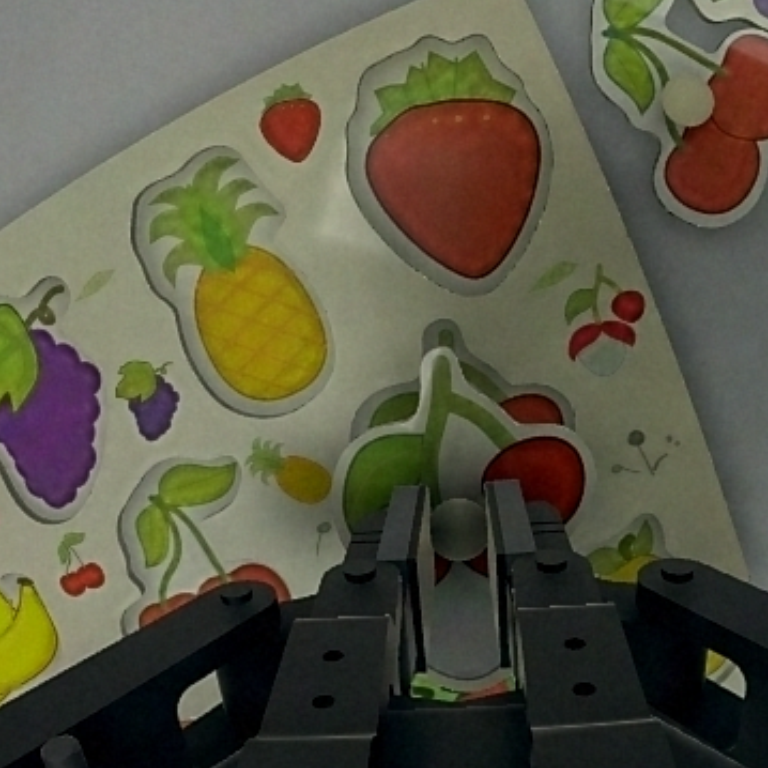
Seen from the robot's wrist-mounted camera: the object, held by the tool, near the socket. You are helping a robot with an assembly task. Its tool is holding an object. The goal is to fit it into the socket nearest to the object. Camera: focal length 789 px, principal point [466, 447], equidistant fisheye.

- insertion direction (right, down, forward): [-0.01, -0.29, 0.96]
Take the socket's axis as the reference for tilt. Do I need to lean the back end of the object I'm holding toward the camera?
No.
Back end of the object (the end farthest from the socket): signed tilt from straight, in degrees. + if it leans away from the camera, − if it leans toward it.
-6°
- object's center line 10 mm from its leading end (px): [452, 542]
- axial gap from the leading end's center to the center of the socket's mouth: 33 mm
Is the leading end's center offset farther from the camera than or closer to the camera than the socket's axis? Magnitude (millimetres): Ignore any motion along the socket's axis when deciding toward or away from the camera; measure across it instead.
farther, 1 mm
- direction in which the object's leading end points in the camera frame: [0.00, -0.19, 0.98]
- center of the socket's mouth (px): [454, 475]
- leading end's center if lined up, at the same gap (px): [454, 525]
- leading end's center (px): [453, 528]
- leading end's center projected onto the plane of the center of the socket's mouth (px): [453, 478]
